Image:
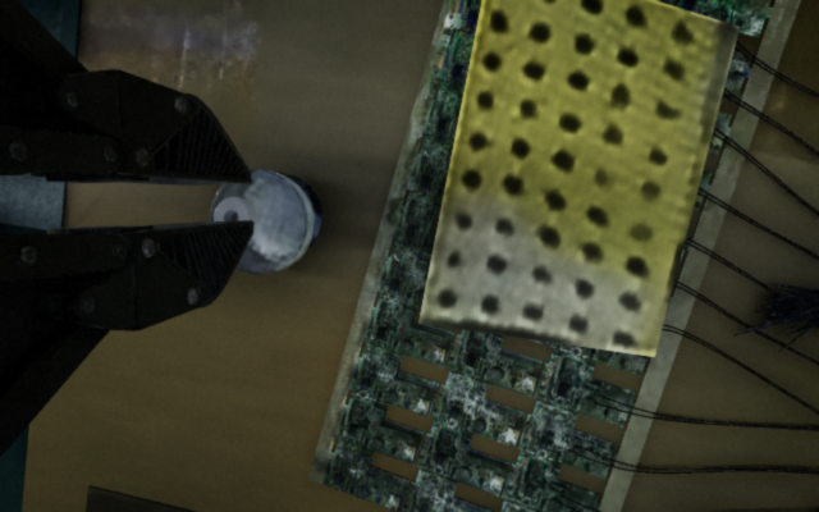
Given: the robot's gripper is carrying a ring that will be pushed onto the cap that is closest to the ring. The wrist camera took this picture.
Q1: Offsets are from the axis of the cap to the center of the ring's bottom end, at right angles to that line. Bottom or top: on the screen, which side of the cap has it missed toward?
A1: top

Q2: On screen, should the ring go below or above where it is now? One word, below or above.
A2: below

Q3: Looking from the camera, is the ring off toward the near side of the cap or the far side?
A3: Near side

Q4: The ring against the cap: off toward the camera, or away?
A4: toward the camera
